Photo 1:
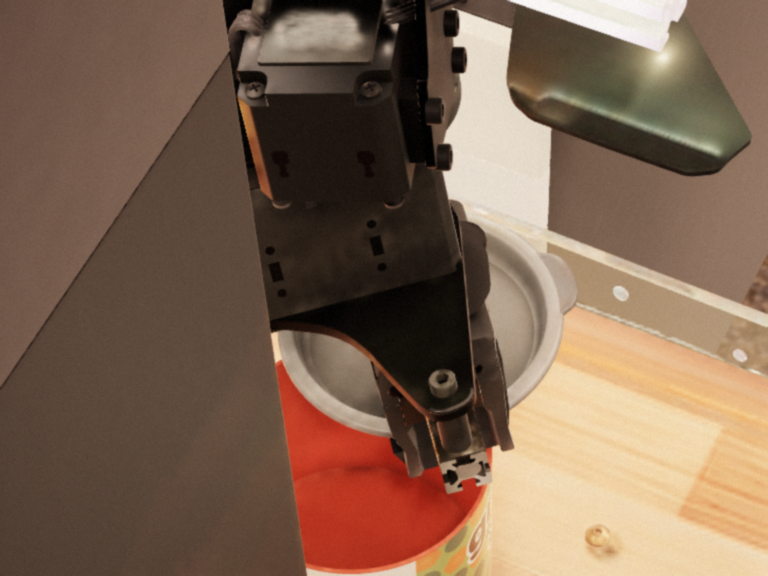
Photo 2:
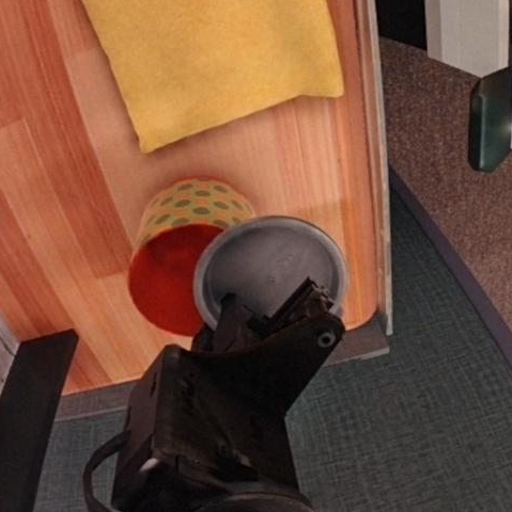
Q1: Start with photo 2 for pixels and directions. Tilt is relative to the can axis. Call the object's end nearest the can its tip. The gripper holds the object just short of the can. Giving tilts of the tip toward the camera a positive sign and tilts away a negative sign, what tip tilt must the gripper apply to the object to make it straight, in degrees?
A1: +4°
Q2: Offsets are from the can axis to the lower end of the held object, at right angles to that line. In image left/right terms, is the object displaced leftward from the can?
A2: No
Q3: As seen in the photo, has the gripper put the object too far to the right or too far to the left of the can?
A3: It has put it too far to the right.
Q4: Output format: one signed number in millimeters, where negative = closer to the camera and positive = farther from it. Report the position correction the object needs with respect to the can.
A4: 4.3
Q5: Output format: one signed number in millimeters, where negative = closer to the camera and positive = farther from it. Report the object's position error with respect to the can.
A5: -4.3
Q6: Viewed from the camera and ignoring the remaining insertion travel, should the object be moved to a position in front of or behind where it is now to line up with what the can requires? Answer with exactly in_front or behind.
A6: behind
